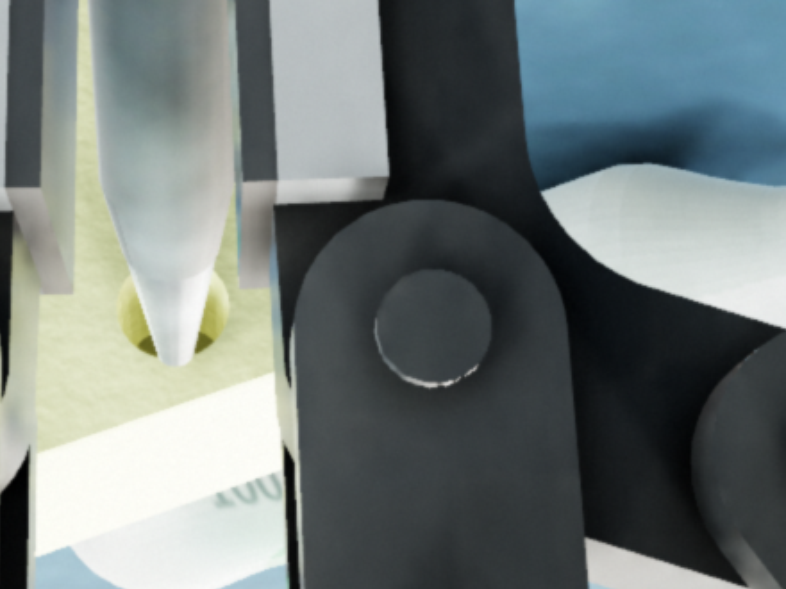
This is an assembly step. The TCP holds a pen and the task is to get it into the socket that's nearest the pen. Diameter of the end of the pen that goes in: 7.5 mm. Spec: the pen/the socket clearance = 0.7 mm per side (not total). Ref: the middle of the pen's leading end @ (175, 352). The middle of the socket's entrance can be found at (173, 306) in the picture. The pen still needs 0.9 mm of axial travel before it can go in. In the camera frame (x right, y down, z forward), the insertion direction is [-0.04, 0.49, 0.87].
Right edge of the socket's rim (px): (229, 302)
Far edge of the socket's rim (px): (169, 255)
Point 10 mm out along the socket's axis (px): (169, 252)
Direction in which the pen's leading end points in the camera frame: [-0.03, 0.70, 0.72]
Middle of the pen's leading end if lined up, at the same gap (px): (172, 302)
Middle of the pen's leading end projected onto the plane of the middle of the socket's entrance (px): (176, 356)
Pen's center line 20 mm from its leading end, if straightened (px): (168, 240)

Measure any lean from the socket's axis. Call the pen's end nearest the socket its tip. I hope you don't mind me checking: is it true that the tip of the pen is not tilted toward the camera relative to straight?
No

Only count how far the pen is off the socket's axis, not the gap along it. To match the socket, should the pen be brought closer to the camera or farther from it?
Farther
